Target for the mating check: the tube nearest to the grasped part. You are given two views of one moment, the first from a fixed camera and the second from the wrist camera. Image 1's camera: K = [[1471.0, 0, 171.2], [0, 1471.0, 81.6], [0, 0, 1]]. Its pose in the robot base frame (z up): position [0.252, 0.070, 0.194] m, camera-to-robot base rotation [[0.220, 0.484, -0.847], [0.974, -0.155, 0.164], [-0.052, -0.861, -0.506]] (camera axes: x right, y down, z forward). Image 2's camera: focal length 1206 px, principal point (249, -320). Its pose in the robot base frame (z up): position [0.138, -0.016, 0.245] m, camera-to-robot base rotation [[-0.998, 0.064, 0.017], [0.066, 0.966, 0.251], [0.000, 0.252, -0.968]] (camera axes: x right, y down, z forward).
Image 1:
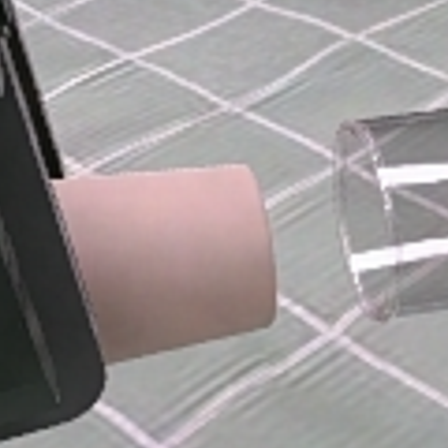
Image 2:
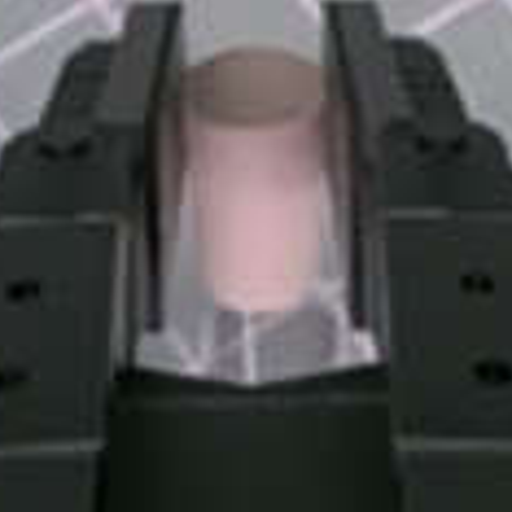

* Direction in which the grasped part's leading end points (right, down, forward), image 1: [0.98, -0.14, 0.12]
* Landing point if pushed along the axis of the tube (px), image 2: (260, 334)
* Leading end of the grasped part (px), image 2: (258, 271)
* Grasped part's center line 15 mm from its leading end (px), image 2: (256, 172)
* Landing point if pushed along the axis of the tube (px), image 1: (364, 230)
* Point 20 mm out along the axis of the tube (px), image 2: (270, 206)
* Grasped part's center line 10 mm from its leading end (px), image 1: (155, 261)
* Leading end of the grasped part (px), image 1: (259, 245)
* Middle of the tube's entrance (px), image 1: (358, 221)
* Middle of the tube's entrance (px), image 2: (273, 333)
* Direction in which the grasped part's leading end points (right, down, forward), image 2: [0.02, 0.97, 0.25]
